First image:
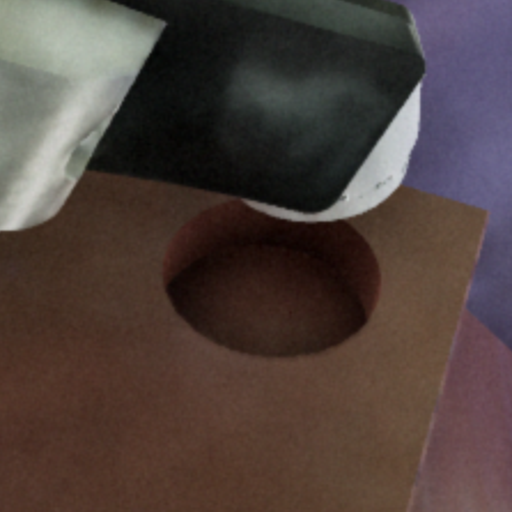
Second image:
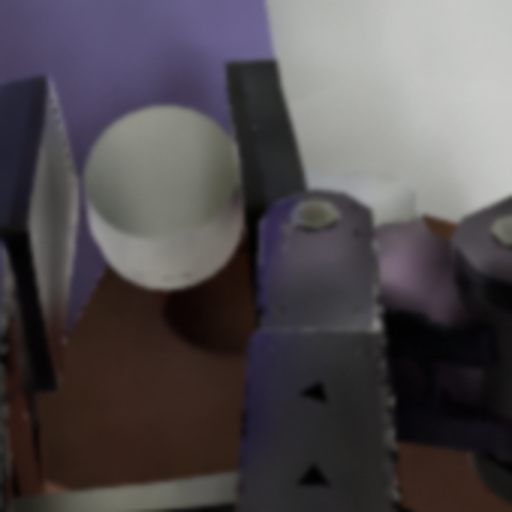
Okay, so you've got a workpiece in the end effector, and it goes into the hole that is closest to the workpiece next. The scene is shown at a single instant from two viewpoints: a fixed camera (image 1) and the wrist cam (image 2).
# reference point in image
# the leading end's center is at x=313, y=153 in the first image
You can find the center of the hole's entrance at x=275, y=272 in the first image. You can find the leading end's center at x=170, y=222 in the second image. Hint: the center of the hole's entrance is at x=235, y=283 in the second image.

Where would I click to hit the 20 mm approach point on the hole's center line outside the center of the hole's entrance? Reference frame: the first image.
x=304, y=137
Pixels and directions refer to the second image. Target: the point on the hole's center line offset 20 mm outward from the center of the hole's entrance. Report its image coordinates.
x=225, y=191
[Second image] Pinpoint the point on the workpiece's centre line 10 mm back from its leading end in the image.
x=163, y=183
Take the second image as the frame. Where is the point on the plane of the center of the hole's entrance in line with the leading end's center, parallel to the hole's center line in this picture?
x=176, y=266
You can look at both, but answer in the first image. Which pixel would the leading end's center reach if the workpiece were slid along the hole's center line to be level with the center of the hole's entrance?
x=299, y=215
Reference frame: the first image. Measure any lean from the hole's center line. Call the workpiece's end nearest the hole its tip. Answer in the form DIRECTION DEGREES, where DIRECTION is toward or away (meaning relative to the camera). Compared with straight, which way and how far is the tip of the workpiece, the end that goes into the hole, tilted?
away 3
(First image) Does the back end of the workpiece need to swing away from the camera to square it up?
Yes
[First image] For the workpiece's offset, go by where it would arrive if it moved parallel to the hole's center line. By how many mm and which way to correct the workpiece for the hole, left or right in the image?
1 mm left
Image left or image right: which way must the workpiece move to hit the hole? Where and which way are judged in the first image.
Image left
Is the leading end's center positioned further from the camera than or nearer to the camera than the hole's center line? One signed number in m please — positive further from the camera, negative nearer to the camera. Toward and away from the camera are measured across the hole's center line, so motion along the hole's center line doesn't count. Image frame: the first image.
0.009
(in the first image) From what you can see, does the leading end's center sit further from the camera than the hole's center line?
yes
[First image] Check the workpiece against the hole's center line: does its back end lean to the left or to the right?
left
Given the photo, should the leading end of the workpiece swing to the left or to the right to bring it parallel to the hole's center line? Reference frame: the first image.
left
